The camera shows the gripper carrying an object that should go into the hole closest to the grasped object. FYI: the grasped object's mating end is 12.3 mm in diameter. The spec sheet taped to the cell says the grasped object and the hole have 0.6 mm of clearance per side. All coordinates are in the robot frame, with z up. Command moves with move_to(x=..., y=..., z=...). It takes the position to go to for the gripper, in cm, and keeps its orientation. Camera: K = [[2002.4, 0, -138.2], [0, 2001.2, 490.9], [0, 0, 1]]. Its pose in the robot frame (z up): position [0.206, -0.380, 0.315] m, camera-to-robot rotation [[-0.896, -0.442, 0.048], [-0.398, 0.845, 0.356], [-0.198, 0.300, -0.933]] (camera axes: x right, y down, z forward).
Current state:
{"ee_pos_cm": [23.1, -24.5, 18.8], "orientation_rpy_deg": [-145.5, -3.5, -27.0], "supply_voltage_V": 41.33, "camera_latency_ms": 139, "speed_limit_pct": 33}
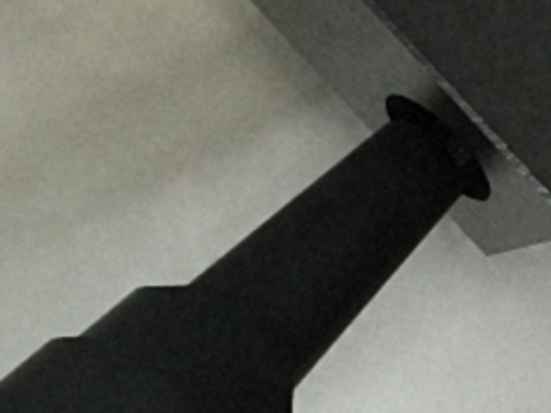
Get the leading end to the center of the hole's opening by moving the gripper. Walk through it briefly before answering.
Now at [23.1, -24.5, 18.8]
Move by [-0.1, -0.2, 0.1]
x: 23.1 - 0.1 = 23.0
y: -24.5 - 0.2 = -24.7
z: 18.8 + 0.1 = 18.9
So: move_to(x=23.0, y=-24.7, z=18.9)
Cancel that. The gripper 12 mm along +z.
move_to(x=23.1, y=-24.5, z=20.0)
